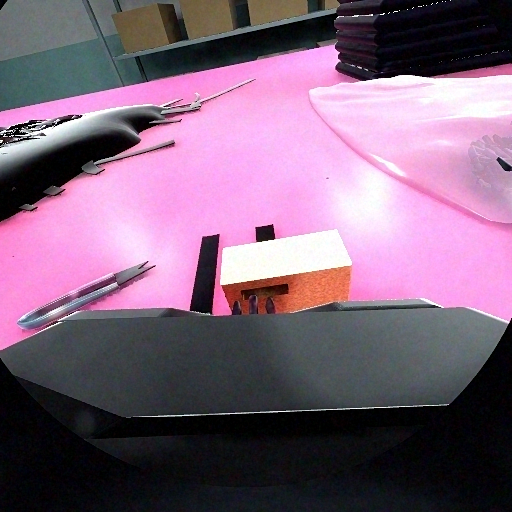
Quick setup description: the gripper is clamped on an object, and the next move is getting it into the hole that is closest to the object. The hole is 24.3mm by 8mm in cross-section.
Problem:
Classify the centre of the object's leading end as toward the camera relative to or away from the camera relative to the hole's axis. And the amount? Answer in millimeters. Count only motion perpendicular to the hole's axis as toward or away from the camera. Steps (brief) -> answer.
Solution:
Leading end at [253, 296], hole at [265, 292]
Gap along the axis ≈ 2.9 mm
Pushed straight in, it lands at [253, 292]
Its miss has a component of 0.4 px toward the camera
Scale that way ≈ 1.28 px/mm
Offset = 0.4 / 1.28 = 0.3 mm
Final answer: 0.3 mm toward
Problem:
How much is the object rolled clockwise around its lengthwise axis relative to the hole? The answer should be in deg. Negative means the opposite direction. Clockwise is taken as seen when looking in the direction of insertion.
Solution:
3
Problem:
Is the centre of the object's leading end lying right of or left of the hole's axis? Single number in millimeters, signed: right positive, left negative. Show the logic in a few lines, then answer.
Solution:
Leading end at [253, 296], hole at [265, 292]
Gap along the axis ≈ 2.9 mm
Pushed straight in, it lands at [253, 292]
Its miss has a component of 12.0 px left
Scale that way ≈ 1.95 px/mm
Offset = 12.0 / 1.95 = 6.2 mm
Final answer: -6.2
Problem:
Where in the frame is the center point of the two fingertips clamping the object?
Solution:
[253, 332]
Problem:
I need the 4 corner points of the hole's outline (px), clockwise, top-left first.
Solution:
[240, 290], [287, 283], [289, 293], [243, 300]
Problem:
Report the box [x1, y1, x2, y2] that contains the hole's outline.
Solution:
[240, 283, 289, 300]
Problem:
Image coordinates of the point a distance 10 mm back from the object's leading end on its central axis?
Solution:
[253, 313]
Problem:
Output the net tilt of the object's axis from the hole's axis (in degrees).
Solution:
1
